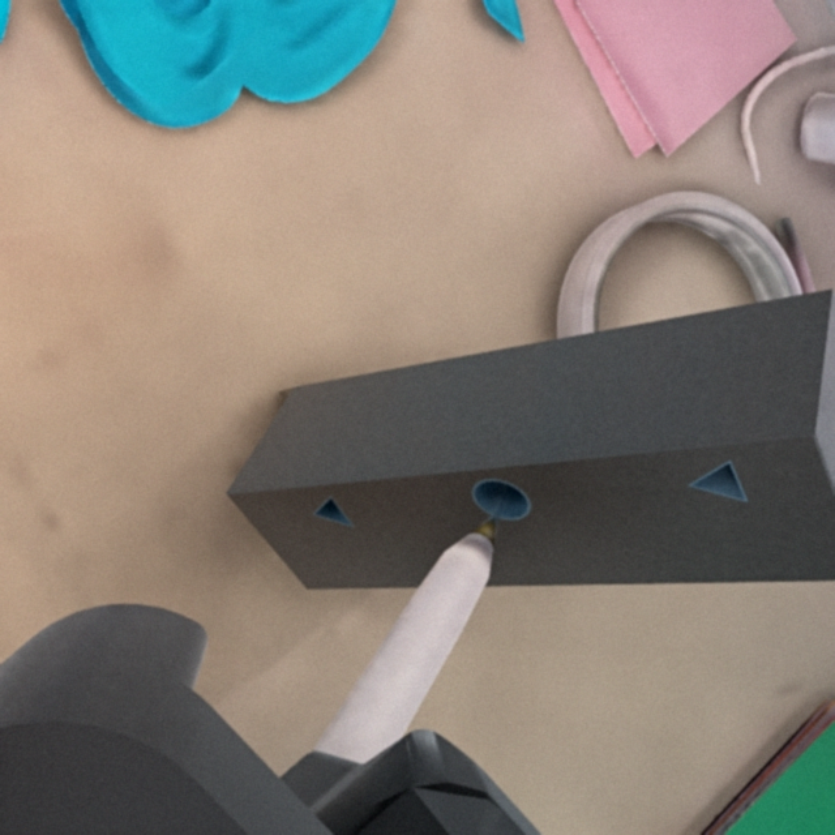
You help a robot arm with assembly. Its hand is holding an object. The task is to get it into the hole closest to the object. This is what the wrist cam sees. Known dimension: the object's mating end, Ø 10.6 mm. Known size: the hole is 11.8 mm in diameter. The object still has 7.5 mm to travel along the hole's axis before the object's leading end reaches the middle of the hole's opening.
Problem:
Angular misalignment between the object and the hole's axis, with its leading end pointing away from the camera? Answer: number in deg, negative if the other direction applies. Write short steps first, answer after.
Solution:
If it were straight, the object would be seen about 54° from end-on
It's seen about 43° from end-on
Its rear end leans 54 - 43 = 11° toward the camera, so its leading end points away from the camera
Answer: 11
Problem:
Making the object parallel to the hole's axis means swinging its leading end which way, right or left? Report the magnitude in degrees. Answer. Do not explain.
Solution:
Left, 7 deg
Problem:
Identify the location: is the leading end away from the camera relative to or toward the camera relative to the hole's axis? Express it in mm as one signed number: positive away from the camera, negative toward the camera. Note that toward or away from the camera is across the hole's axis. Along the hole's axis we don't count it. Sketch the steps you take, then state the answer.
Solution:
Leading end at (496, 515), hole at (501, 499)
Gap along the axis ≈ 7.5 mm
Pushed straight in, it lands at (507, 488)
Its miss has a component of 12.5 px toward the camera
Scale that way ≈ 2.89 px/mm
Offset = 12.5 / 2.89 = 4.3 mm
Answer: -4.3
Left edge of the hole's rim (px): (475, 489)
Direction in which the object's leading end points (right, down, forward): [0.42, -0.50, 0.76]
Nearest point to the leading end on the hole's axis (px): (490, 526)
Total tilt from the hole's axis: 13 deg
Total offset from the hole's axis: 4.3 mm
